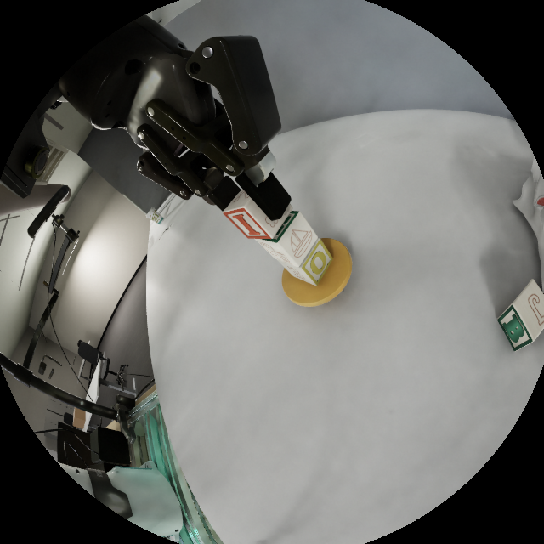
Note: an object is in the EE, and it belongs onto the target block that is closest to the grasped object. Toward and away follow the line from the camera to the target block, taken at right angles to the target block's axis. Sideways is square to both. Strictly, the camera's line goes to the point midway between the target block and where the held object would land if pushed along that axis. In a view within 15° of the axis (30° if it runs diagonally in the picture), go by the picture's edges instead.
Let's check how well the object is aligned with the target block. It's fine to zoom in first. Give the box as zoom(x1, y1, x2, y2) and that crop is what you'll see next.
zoom(230, 170, 330, 270)
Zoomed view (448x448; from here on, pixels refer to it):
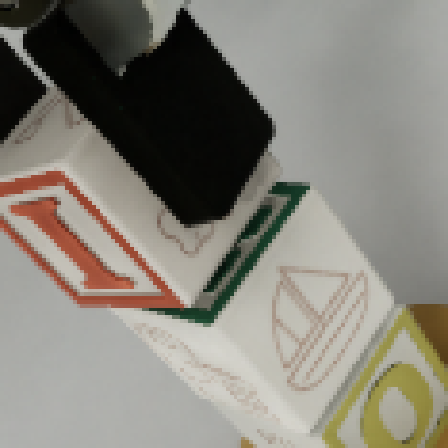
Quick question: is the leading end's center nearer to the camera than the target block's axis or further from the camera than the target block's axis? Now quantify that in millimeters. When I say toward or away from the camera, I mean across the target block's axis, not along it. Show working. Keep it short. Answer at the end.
Leading end at x=179, y=241, target block at x=203, y=243
Gap along the axis ≈ 1.3 mm
Pushed straight on, it lands at x=184, y=246
Its miss has a component of 9.8 px further from the camera
Scale that way ≈ 3.05 px/mm
Offset = 9.8 / 3.05 = 3.2 mm
Final answer: further, 3.2 mm
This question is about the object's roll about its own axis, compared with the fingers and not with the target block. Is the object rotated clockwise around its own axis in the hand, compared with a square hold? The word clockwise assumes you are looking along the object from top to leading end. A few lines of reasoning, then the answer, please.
Across its leading end, its midline runs from x=131, y=310 to x=224, y=178
Square in the fingers, that would run from x=139, y=310 to x=216, y=180
So it's rolled about 8° clockwise
Final answer: yes
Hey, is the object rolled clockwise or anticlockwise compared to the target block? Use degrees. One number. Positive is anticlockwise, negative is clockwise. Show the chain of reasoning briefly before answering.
Across its leading end, its midline runs from x=131, y=310 to x=224, y=178
Matched to the target block, that would run from x=124, y=309 to x=231, y=178
So it's rolled about 7° anticlockwise
Final answer: 7
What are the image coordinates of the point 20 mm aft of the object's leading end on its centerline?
x=104, y=155
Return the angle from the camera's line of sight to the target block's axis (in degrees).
59°
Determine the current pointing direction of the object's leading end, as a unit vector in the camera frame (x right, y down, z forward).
[0.58, 0.56, 0.60]
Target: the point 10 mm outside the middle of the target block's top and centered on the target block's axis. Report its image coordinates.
x=167, y=202
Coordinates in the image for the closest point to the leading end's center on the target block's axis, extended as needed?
x=198, y=237
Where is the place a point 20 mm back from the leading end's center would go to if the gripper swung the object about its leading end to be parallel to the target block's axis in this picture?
x=104, y=159
